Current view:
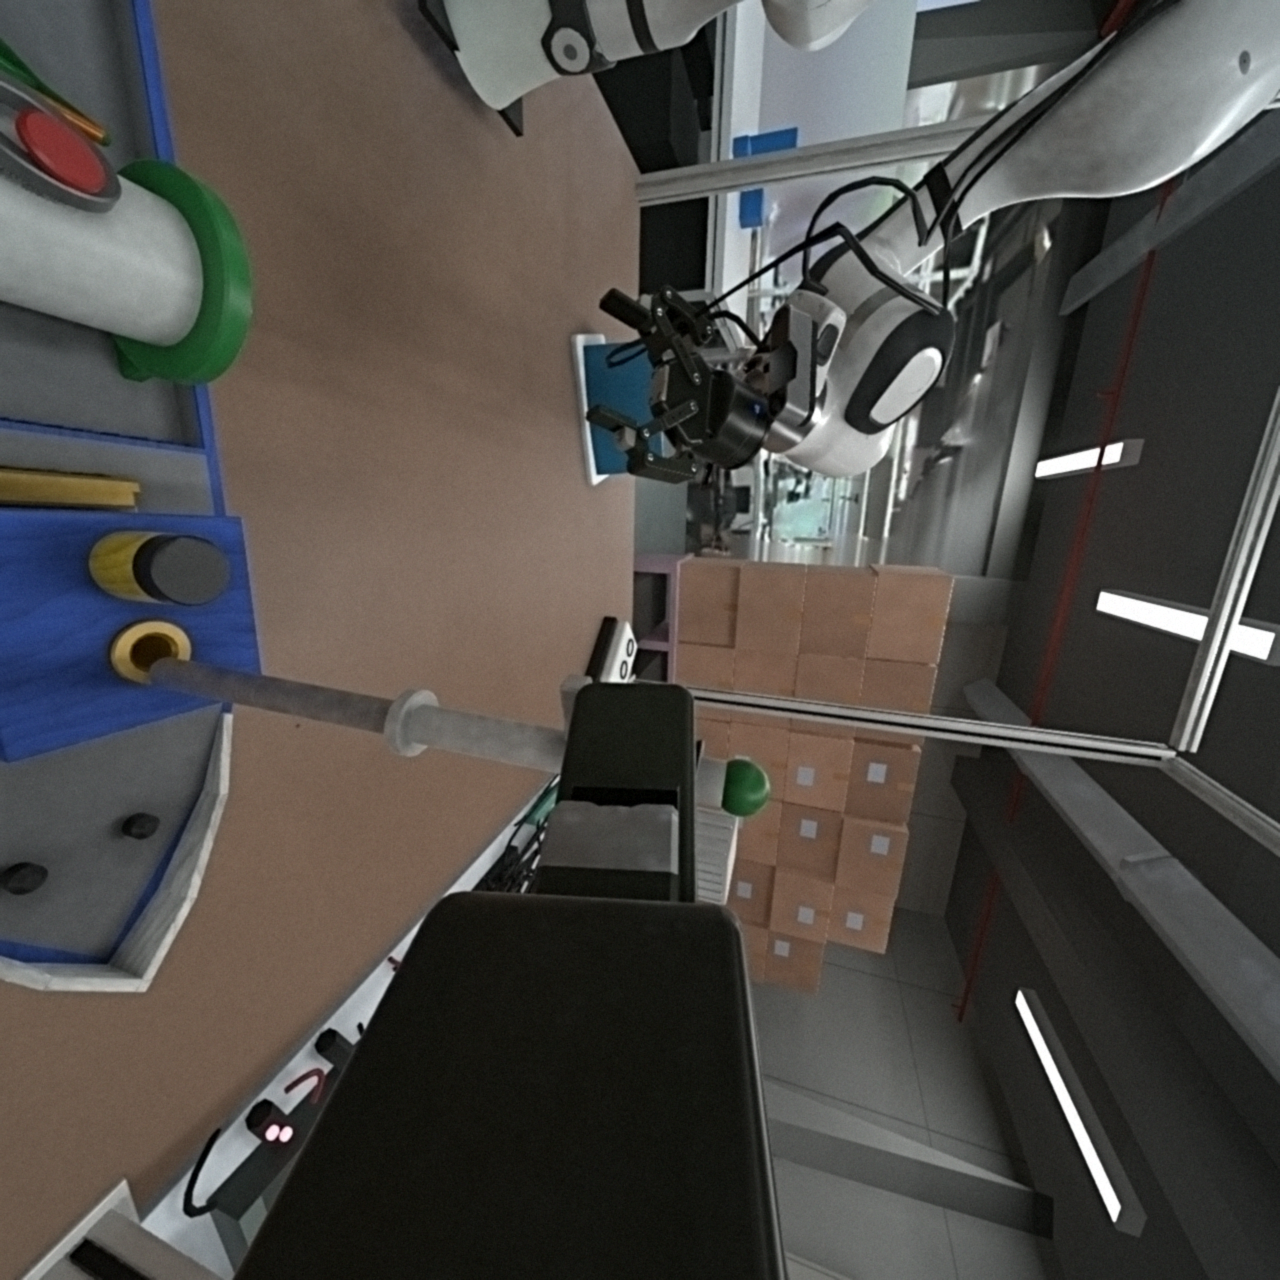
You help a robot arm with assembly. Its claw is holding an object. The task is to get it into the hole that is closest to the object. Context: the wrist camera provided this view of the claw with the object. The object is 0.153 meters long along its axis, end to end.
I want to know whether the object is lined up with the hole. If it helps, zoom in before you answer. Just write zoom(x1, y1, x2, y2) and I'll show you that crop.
zoom(80, 590, 240, 750)
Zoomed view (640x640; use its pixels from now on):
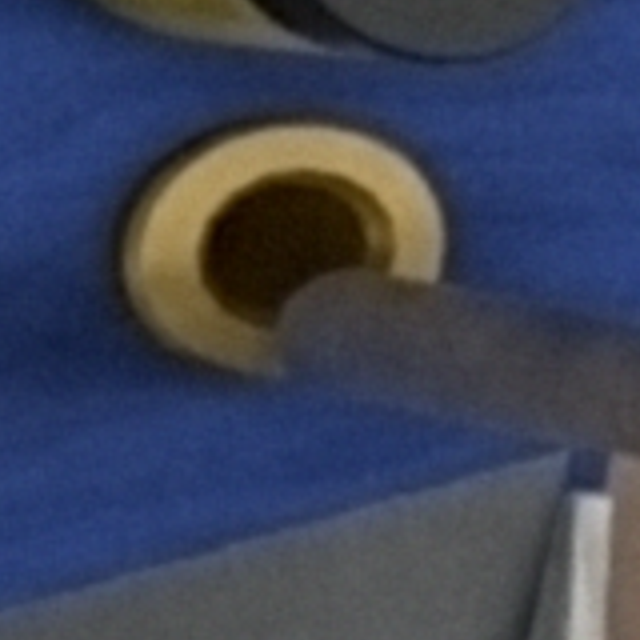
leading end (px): (324, 326)
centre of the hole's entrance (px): (300, 250)
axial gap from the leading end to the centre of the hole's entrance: 2.3 mm
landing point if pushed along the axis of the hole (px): (300, 322)
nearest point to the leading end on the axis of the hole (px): (324, 254)
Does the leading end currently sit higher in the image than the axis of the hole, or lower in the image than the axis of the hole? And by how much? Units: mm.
lower, 4.5 mm
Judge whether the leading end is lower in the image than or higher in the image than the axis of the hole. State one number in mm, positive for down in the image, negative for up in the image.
4.5
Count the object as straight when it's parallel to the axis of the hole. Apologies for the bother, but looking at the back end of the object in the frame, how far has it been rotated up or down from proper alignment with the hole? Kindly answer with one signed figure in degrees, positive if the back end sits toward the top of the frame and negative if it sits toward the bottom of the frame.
-1.6°
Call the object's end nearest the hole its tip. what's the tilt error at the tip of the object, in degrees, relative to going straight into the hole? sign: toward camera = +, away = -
+5.0°
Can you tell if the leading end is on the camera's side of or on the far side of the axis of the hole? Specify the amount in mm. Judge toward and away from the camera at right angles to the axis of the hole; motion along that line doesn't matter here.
far side, 1.3 mm
